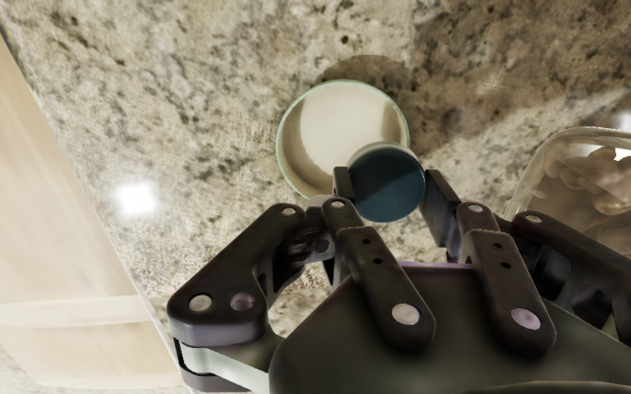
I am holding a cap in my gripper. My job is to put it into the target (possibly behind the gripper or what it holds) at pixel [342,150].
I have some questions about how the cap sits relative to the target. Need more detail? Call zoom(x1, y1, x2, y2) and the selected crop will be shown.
zoom(190, 0, 560, 370)
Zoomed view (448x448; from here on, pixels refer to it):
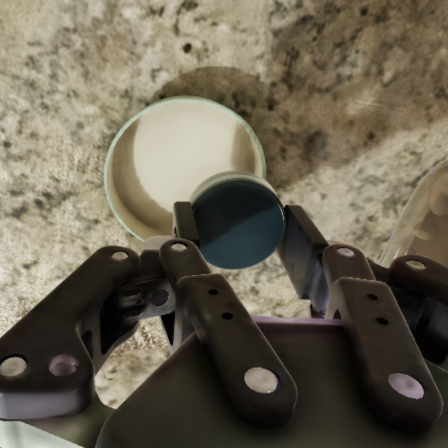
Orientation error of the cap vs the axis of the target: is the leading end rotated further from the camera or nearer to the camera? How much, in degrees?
further, 1.0°
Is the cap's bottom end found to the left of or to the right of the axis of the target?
right
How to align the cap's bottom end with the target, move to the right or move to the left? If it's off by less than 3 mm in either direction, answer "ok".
left
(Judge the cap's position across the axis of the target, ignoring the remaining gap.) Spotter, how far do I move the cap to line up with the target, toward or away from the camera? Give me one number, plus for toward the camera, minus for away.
+14.0 mm
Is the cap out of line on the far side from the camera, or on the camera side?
On the far side from the camera, 14.0 mm.
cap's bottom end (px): [231, 215]
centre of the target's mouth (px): [184, 182]
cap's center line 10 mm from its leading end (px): [234, 225]
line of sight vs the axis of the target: 20.8°
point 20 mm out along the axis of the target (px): [186, 199]
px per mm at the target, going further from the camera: 2.1
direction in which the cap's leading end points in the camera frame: [0.05, -0.47, 0.88]
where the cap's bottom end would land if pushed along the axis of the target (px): [226, 201]
